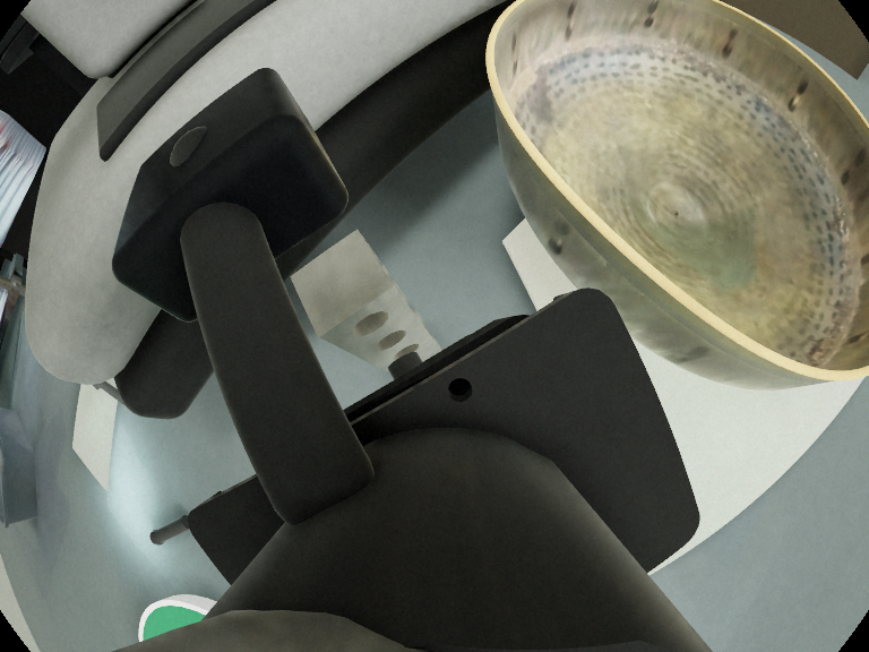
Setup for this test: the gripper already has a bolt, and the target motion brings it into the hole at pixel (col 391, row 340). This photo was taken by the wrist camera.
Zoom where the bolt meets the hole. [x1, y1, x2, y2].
[310, 290, 430, 410]
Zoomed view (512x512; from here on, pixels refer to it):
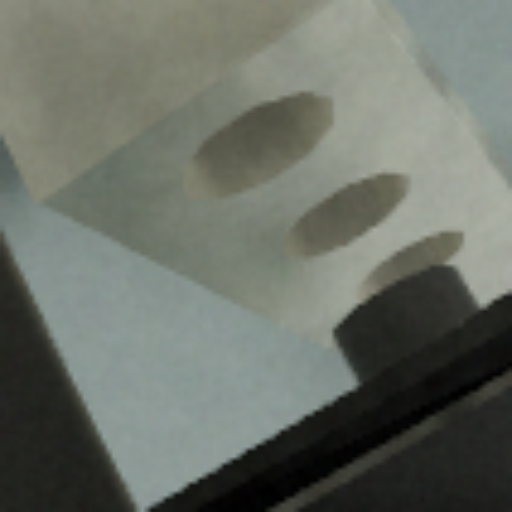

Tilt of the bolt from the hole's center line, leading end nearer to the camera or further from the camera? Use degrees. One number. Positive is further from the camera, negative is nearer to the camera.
-3

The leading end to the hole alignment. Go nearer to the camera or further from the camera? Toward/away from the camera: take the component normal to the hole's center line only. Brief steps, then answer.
Leading end at (393, 303), hole at (346, 216)
Gap along the axis ≈ 15.6 mm
Pushed straight in, it lands at (324, 189)
Its miss has a component of 34.5 px nearer to the camera
Scale that way ≈ 3.1 px/mm
Offset = 34.5 / 3.1 = 11.1 mm
So: further
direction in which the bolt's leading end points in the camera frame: [-0.51, -0.82, 0.28]
